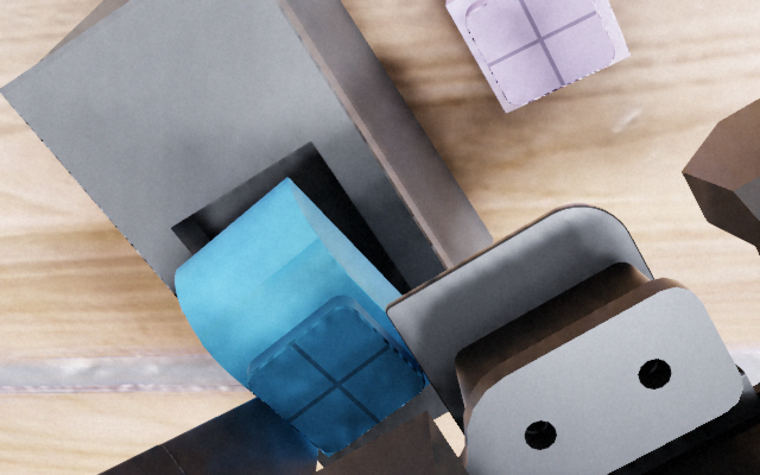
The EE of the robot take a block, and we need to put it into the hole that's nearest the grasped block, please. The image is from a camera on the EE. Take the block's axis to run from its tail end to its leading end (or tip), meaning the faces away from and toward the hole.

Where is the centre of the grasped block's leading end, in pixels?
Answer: x=307, y=297
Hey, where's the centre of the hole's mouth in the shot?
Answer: x=307, y=275
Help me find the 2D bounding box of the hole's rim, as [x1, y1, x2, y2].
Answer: [170, 140, 431, 390]
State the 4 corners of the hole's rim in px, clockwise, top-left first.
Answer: x=170, y=227, x=311, y=140, x=431, y=318, x=304, y=390
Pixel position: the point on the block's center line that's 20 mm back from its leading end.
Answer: x=310, y=348
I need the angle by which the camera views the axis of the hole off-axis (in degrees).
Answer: 28°
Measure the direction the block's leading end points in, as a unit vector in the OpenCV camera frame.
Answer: [-0.12, -0.42, 0.90]
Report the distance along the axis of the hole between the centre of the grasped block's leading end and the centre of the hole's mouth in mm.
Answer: 4.6 mm
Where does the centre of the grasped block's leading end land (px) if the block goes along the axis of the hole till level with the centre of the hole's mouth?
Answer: x=307, y=287
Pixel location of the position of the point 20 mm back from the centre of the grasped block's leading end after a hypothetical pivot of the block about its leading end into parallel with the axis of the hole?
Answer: x=309, y=348
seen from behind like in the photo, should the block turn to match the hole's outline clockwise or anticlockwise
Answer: clockwise
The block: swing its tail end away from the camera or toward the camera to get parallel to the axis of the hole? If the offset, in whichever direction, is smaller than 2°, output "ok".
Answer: ok
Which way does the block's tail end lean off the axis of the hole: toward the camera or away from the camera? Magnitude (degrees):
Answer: 0°
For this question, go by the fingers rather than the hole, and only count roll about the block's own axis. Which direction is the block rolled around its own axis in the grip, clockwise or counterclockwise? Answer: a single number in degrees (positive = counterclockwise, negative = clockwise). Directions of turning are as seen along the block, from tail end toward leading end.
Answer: 8
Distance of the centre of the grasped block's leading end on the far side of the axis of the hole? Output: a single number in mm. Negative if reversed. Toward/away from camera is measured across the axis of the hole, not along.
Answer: 3.0
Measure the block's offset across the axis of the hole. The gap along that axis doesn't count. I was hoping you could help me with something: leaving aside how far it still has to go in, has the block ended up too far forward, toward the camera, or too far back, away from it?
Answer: back
